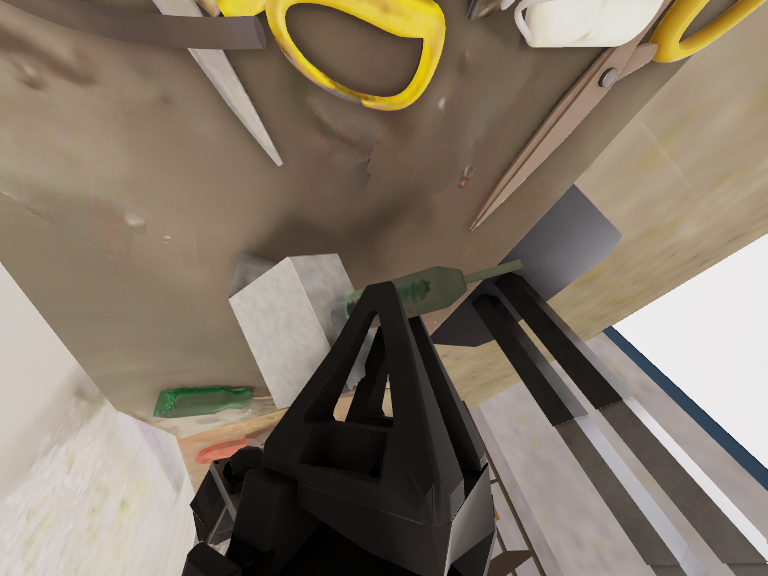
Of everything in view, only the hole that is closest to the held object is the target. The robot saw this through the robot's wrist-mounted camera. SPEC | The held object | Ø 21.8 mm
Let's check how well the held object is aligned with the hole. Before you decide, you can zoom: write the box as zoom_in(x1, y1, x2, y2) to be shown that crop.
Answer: zoom_in(310, 200, 500, 390)
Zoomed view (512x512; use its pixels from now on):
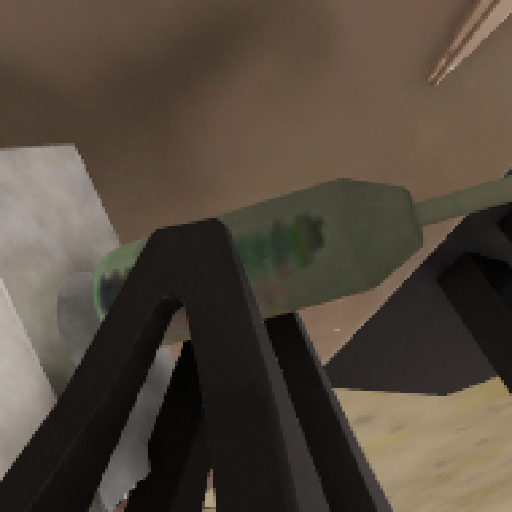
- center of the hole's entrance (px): (99,326)
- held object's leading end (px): (122,301)
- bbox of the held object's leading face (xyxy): [90, 252, 150, 351]
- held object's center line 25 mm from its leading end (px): (230,269)
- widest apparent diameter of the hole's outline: 117 px
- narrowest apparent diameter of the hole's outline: 74 px
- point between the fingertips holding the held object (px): (218,248)
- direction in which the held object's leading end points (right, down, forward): [-0.87, 0.28, 0.41]
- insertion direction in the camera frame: [-0.80, 0.38, 0.46]
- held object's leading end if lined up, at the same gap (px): (119,318)
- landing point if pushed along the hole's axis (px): (103,309)
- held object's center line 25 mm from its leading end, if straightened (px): (222,256)
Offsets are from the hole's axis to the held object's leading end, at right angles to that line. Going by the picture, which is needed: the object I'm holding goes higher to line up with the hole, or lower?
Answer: lower
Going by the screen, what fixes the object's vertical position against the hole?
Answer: Bring it lower
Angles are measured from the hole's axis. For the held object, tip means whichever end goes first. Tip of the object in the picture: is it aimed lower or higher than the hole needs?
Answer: higher
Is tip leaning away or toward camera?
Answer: toward
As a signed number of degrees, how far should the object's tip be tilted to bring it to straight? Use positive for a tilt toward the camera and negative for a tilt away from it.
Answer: -3°
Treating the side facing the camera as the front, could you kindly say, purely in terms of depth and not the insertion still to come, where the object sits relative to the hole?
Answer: Behind it
